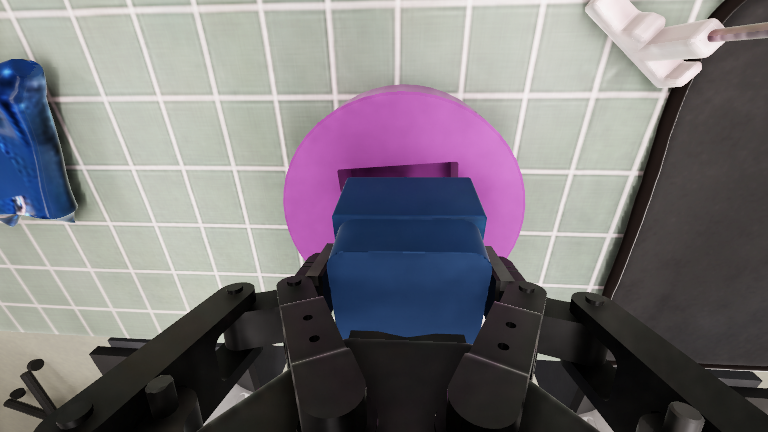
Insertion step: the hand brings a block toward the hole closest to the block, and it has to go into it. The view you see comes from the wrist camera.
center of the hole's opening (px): [400, 219]
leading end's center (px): [407, 228]
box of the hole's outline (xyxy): [336, 161, 458, 266]
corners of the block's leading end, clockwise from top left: [346, 177], [471, 177], [459, 272], [356, 270]
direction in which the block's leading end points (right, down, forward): [0.07, -0.52, 0.85]
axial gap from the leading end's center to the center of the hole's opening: 12.3 mm
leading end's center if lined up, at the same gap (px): [400, 229]
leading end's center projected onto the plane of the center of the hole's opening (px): [407, 218]
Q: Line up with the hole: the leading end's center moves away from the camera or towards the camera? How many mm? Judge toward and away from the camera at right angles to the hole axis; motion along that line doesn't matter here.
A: away, 0.7 mm
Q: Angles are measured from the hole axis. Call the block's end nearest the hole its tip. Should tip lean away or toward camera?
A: away
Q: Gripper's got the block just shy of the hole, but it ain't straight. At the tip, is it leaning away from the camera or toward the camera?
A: Toward
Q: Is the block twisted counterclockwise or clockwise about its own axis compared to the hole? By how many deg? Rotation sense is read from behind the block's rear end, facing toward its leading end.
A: clockwise, 4°
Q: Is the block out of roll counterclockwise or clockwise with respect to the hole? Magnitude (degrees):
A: clockwise, 4°
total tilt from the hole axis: 4°
